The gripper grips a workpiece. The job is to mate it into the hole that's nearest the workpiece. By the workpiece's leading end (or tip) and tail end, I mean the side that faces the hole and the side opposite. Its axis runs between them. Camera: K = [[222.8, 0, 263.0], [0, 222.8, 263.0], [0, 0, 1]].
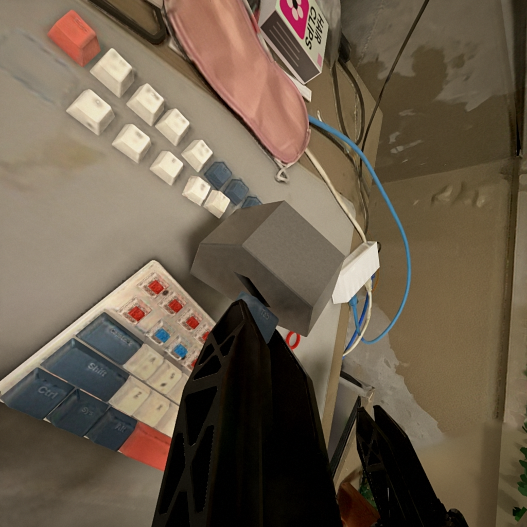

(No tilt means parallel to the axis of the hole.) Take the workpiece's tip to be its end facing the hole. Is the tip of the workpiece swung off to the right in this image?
No.
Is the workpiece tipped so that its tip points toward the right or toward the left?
Its tip points toward the left.
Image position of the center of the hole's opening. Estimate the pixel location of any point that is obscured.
[253, 291]
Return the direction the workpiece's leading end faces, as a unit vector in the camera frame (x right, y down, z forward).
[0.48, -0.78, 0.40]
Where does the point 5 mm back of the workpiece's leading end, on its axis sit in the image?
[258, 314]
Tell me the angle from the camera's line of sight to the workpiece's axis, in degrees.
75.7 degrees
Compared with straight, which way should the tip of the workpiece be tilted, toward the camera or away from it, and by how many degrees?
Away from the camera, 2.2°
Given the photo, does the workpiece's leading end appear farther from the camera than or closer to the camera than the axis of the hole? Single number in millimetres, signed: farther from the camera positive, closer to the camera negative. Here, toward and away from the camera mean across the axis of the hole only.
-4.6
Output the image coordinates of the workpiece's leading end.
[263, 306]
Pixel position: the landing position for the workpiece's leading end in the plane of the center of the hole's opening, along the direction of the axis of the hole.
[268, 299]
